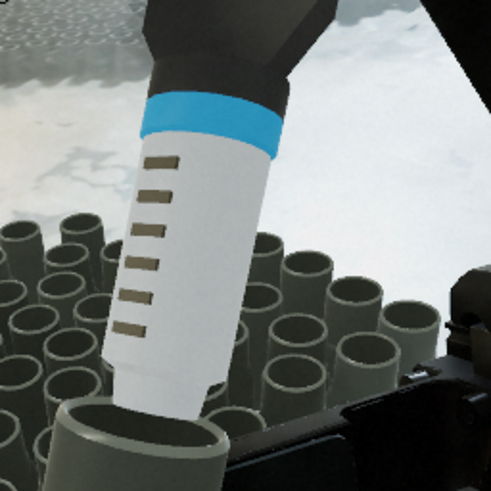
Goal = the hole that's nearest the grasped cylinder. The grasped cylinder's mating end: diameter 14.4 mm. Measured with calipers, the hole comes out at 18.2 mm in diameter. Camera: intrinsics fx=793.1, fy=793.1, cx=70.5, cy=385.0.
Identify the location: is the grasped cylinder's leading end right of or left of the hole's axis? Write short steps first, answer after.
Leading end at (154, 410), hole at (143, 420)
Gap along the axis ≈ 2.0 mm
Pushed straight in, it lands at (151, 427)
Its miss has a component of 9.1 px right
Scale that way ≈ 8.54 px/mm
Offset = 9.1 / 8.54 = 1.1 mm
=> right
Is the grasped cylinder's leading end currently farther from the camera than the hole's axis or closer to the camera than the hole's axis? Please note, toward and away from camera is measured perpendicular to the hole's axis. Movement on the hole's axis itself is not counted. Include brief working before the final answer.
Leading end at (154, 410), hole at (143, 420)
Gap along the axis ≈ 2.0 mm
Pushed straight in, it lands at (151, 427)
Its miss has a component of 5.1 px closer to the camera
Scale that way ≈ 2.08 px/mm
Offset = 5.1 / 2.08 = 2.5 mm
=> closer
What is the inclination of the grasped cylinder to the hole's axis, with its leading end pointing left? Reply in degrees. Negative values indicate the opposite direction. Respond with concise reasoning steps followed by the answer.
Leading end at (154, 410)
30 mm back along its center line: (206, 151)
If it were straight, that would be at (204, 143)
The difference has a component of 3.0 px right
At about 9.14 px/mm, that's 3.0 / 9.14 = 0.3 mm
Its rear end leans asin(0.3 / 30) = 1° that way, so its leading end points left
=> 1
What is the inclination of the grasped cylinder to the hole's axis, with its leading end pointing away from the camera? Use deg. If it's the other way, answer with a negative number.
-8
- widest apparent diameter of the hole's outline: 156 px
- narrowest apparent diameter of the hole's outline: 38 px
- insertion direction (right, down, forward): [-0.16, 0.96, 0.22]
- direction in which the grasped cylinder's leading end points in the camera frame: [-0.19, 0.98, 0.08]
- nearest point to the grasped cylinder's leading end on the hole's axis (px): (146, 404)
